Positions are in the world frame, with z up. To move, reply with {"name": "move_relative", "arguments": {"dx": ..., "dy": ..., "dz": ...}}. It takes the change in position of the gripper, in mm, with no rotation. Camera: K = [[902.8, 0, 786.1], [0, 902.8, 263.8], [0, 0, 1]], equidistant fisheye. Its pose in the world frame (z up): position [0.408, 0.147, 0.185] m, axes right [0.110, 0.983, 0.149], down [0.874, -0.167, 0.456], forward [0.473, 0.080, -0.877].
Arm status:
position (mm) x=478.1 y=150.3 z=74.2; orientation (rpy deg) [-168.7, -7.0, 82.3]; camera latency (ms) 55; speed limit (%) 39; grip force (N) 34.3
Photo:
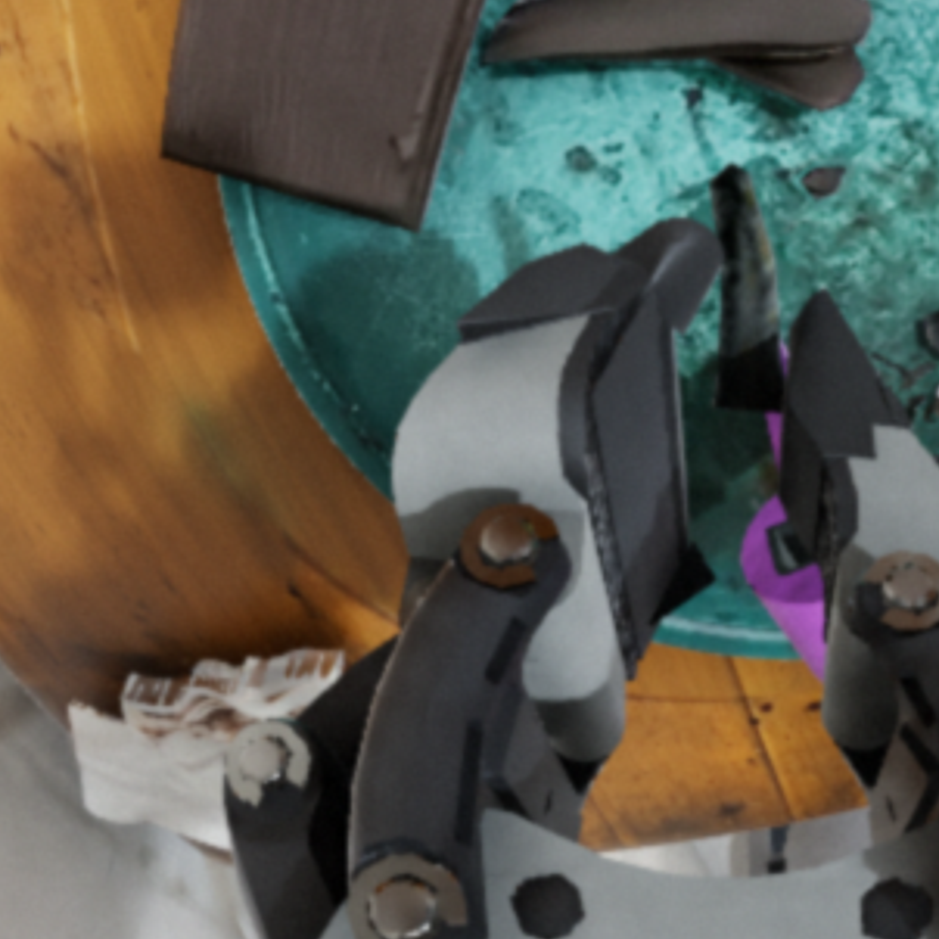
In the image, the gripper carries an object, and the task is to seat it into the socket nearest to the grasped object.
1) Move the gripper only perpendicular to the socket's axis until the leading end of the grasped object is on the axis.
{"name": "move_relative", "arguments": {"dx": 0.1, "dy": -0.2, "dz": 0.5}}

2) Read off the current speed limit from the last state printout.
39%

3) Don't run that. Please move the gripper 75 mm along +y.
{"name": "move_relative", "arguments": {"dx": 0.0, "dy": 75.0, "dz": 0.0}}
